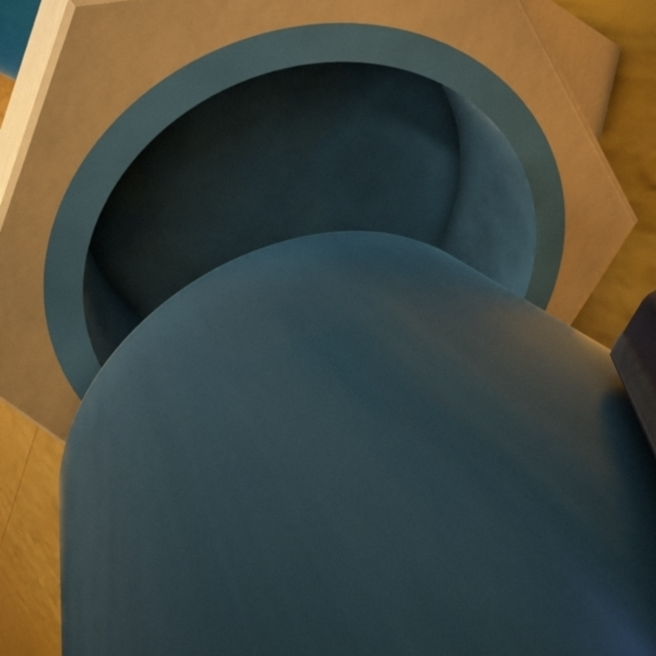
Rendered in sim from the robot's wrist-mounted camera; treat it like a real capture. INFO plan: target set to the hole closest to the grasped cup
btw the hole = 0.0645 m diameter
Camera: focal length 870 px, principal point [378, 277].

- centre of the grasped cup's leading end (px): [302, 434]
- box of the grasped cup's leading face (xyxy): [59, 225, 497, 606]
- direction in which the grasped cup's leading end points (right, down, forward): [-0.44, -0.48, 0.76]
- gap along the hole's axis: 24.0 mm

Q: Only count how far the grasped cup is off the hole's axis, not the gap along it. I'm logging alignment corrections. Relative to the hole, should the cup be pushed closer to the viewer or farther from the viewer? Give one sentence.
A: It should be pushed closer to the viewer.

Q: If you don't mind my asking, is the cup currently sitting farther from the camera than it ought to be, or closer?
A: farther
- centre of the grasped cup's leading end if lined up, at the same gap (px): [376, 393]
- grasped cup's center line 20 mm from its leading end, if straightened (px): [347, 566]
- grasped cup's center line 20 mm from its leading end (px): [376, 557]
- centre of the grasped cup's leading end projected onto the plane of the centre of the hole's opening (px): [263, 321]
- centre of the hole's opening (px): [325, 287]

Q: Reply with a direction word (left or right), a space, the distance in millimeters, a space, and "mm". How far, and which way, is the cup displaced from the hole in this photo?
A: left 9.9 mm

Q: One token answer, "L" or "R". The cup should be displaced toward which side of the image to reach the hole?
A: R
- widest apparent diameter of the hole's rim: 466 px
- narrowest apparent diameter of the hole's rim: 383 px

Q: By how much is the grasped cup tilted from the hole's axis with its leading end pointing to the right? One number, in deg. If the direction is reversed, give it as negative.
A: -8.5
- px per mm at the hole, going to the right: 7.1
